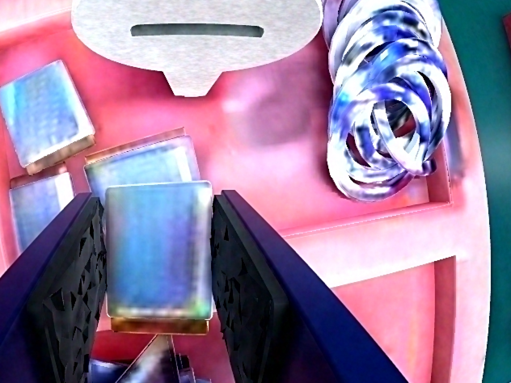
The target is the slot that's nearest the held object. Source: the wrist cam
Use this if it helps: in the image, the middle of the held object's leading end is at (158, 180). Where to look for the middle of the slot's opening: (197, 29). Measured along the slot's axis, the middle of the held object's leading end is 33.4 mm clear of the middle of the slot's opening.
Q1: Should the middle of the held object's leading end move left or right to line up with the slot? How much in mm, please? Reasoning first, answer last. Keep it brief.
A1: Leading end at (158, 180), slot at (197, 29)
Gap along the axis ≈ 33.4 mm
Pushed straight in, it lands at (157, 60)
Its miss has a component of 40.7 px left
Scale that way ≈ 4.08 px/mm
Offset = 40.7 / 4.08 = 10.0 mm
So: Right, 10.0 mm
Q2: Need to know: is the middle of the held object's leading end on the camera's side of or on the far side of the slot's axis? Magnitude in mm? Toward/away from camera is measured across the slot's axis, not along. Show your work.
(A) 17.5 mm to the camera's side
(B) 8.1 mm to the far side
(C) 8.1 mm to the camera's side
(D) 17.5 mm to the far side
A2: Leading end at (158, 180), slot at (197, 29)
Gap along the axis ≈ 33.4 mm
Pushed straight in, it lands at (157, 60)
Its miss has a component of 30.3 px away from the camera
Scale that way ≈ 1.73 px/mm
Offset = 30.3 / 1.73 = 17.5 mm
So: D
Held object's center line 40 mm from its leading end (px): (160, 332)
